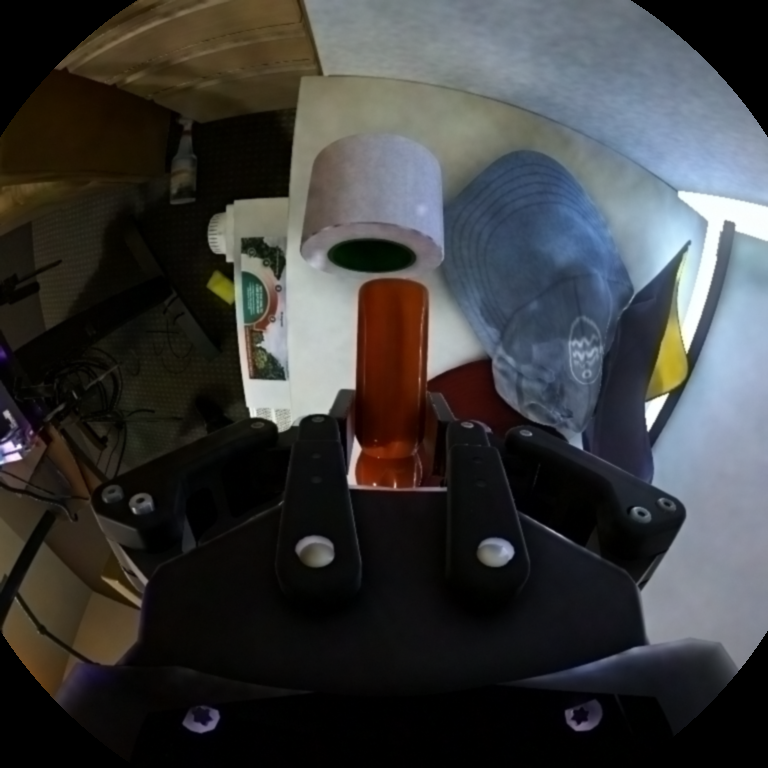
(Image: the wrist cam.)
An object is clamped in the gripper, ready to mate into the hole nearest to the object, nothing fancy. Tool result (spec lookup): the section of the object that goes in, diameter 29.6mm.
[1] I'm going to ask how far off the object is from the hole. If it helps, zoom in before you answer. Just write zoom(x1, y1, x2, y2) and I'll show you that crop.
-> zoom(180, 210, 590, 620)
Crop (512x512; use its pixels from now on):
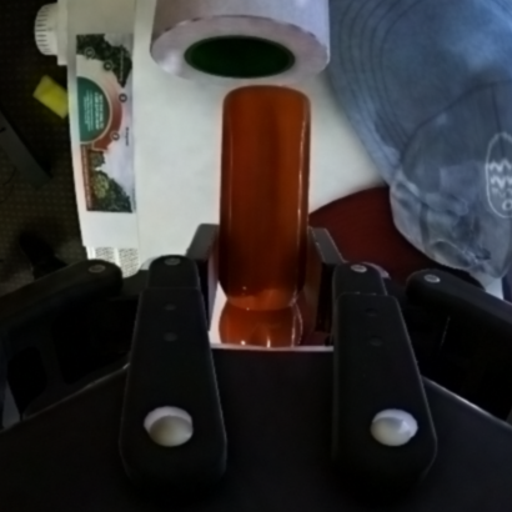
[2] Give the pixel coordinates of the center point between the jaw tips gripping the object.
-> (262, 250)
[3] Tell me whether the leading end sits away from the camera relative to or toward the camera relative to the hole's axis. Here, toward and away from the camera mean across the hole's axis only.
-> toward
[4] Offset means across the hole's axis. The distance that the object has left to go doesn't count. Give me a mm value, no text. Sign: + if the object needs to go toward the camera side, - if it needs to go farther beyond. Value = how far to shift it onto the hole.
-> -4.4
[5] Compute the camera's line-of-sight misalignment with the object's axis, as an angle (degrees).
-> 77.4
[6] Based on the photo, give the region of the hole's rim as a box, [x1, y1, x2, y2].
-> [190, 38, 289, 76]
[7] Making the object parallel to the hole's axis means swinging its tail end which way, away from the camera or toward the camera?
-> toward
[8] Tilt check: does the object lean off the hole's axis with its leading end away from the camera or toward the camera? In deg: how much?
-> 6.1° toward
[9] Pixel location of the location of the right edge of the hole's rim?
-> (289, 61)
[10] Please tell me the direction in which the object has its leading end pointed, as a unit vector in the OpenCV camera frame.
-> [0.03, -0.99, -0.10]
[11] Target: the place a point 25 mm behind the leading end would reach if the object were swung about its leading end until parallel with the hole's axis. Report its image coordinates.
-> (265, 165)
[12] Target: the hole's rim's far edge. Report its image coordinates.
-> (240, 76)
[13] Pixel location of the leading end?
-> (267, 92)
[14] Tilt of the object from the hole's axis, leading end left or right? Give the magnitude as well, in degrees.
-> 0.6° left
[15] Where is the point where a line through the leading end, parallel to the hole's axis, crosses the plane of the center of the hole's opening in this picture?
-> (268, 55)
